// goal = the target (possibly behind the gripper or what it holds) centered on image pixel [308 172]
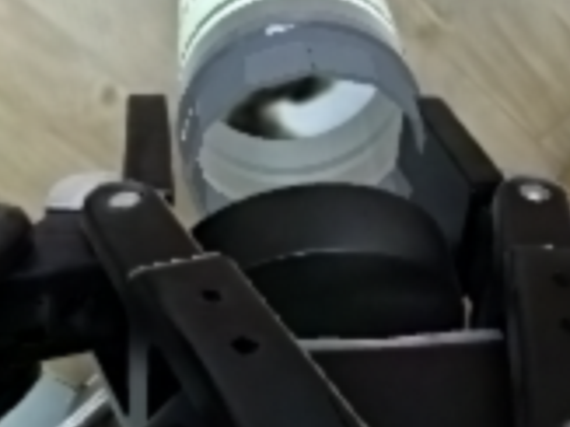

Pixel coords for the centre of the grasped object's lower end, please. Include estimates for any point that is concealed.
(305, 285)
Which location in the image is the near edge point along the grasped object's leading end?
(287, 184)
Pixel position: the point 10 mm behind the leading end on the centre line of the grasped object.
(313, 333)
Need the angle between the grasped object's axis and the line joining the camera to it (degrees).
53 degrees
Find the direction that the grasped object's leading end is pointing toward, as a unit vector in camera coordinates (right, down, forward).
[-0.02, -0.62, 0.78]
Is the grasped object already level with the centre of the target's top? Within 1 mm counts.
no
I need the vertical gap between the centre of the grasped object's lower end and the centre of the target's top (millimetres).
19 mm
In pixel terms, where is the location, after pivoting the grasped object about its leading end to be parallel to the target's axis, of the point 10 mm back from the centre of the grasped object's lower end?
(311, 330)
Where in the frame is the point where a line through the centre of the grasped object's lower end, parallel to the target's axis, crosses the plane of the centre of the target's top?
(294, 211)
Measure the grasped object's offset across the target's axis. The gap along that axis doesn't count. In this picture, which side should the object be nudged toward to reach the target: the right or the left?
It should be nudged toward the right.
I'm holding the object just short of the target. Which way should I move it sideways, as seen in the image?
Right.
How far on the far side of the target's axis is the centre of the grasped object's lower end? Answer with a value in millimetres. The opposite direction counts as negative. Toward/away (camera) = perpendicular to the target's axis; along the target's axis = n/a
9
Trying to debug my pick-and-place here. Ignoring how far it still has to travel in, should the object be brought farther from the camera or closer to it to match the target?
Closer
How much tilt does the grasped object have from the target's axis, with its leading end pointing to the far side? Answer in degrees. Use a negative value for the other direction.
-5
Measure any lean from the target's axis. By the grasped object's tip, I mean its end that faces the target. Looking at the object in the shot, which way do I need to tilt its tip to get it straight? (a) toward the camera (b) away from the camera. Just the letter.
b
